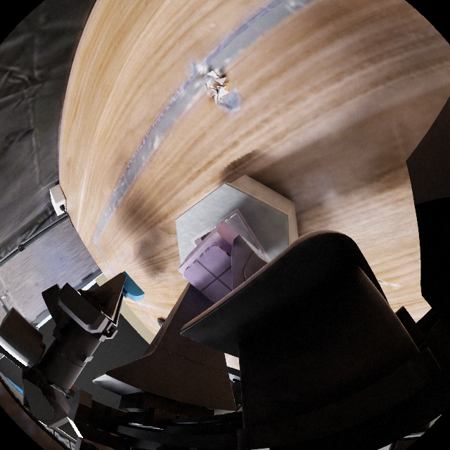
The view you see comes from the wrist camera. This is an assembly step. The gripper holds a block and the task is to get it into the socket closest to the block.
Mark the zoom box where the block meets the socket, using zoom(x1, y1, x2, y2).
zoom(180, 180, 310, 310)
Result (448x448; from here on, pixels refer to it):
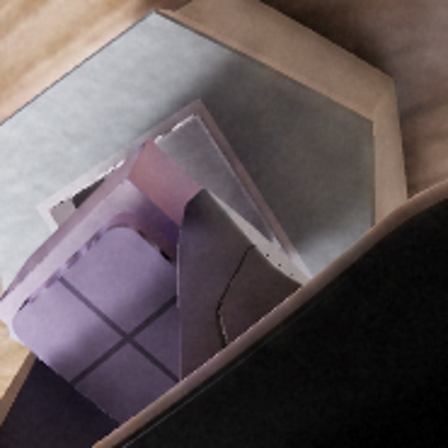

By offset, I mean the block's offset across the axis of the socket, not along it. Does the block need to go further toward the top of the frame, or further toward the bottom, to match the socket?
Further toward the top

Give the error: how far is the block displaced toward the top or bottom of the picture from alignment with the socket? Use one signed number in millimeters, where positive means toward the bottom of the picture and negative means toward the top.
+1.4 mm

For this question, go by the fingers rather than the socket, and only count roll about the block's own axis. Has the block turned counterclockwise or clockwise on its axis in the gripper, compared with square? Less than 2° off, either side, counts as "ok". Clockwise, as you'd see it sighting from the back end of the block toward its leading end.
ok

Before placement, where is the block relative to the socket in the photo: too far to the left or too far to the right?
It's too far to the left.

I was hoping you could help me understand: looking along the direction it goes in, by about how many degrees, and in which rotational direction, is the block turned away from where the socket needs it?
11° counterclockwise

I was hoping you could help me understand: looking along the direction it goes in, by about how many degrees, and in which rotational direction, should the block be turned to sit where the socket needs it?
11° clockwise

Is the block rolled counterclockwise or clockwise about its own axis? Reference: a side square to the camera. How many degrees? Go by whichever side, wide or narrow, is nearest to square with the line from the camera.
clockwise, 27°

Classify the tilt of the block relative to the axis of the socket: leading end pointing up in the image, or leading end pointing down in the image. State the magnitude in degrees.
up, 8°

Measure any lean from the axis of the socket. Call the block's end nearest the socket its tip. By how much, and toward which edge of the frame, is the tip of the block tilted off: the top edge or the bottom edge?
8° toward the top edge

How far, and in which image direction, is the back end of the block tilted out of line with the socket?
8° to the right

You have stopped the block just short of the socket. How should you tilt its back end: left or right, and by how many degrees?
Left, 8°
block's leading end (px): (153, 263)
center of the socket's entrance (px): (169, 244)
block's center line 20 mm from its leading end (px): (133, 324)
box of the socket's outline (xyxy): [47, 112, 301, 360]
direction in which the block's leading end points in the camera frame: [0.14, -0.30, 0.94]
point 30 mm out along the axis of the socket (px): (112, 305)
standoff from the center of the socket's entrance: 6.5 mm
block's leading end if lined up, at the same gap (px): (159, 255)
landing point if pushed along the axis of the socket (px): (163, 251)
